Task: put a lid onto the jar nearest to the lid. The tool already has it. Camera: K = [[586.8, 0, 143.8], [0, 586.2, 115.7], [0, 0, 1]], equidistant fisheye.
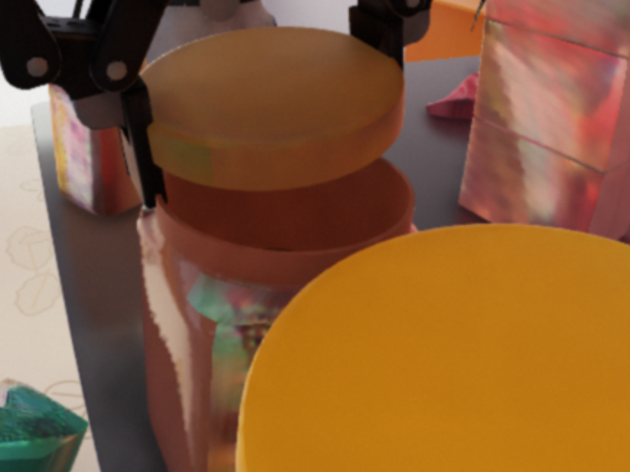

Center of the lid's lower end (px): [268, 110]
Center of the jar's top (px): [285, 182]
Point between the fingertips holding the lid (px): [273, 176]
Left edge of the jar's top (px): [156, 175]
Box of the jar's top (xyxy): [154, 133, 414, 254]
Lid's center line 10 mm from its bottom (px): [266, 79]
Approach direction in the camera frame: [0.04, 0.94, 0.34]
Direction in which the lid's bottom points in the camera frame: [0.16, 0.87, 0.47]
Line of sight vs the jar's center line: 64°
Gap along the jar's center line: 16.8 mm
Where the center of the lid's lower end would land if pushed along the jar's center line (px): [266, 162]
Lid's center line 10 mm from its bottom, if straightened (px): [269, 77]
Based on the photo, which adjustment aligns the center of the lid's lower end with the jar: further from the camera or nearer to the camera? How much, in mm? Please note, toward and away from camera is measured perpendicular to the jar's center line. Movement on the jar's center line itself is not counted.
Nearer, 13.0 mm
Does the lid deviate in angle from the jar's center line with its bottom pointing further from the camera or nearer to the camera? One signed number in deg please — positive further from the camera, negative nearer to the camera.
+9
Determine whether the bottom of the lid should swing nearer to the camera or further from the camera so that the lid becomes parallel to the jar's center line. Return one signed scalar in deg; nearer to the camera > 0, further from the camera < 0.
+9
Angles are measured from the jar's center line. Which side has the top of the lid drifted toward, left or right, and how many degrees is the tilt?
Left, 5°
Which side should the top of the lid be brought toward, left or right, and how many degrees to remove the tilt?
Right, 5°
